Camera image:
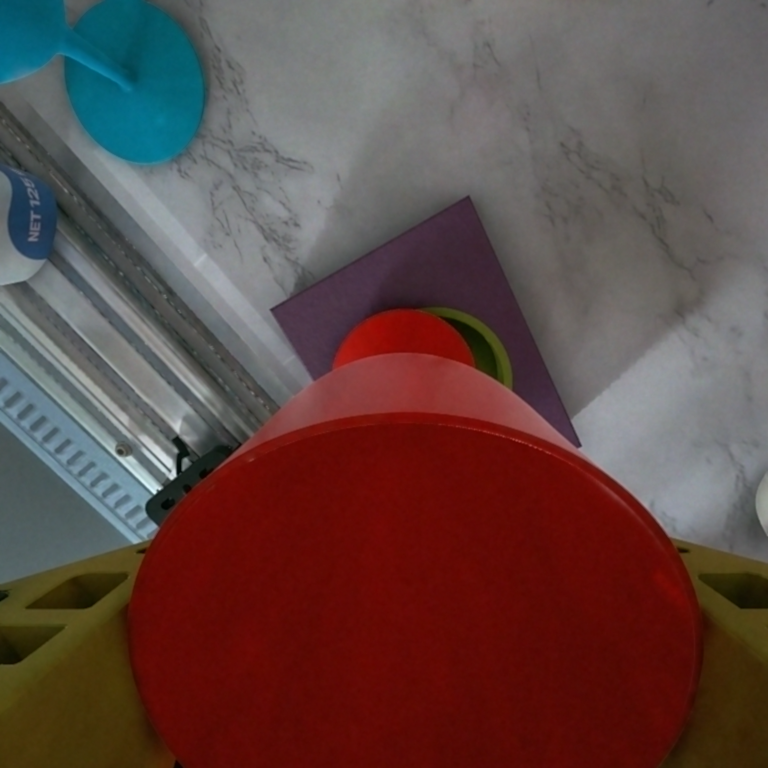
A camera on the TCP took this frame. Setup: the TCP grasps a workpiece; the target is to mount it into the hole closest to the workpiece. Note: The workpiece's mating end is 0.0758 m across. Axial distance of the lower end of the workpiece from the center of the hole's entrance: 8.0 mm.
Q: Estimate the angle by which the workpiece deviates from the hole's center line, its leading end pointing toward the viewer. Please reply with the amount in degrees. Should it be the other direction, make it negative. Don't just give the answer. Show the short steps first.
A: If it were straight, the workpiece would be seen about 16° from end-on
It's seen about 15° from end-on
Its rear end leans 16 - 15 = 1° toward the viewer, so its leading end points away from the viewer
=> -1
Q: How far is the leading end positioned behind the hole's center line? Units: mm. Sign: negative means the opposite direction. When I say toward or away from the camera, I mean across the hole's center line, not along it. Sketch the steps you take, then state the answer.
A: Leading end at [403, 381], hole at [432, 386]
Gap along the axis ≈ 8.0 mm
Pushed straight in, it lands at [403, 377]
Its miss has a component of 12.3 px toward the viewer
Scale that way ≈ 1.74 px/mm
Offset = 12.3 / 1.74 = 7.1 mm
=> -7.1
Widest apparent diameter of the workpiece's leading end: 143 px
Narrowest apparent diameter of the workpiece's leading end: 137 px
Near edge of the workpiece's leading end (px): [396, 309]
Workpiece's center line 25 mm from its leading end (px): [403, 395]
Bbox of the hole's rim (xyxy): [361, 315, 503, 451]
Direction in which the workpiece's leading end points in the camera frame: [0.04, -0.27, 0.96]
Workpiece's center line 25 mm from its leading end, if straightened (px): [403, 396]
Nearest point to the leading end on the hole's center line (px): [432, 391]
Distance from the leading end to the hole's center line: 16.6 mm
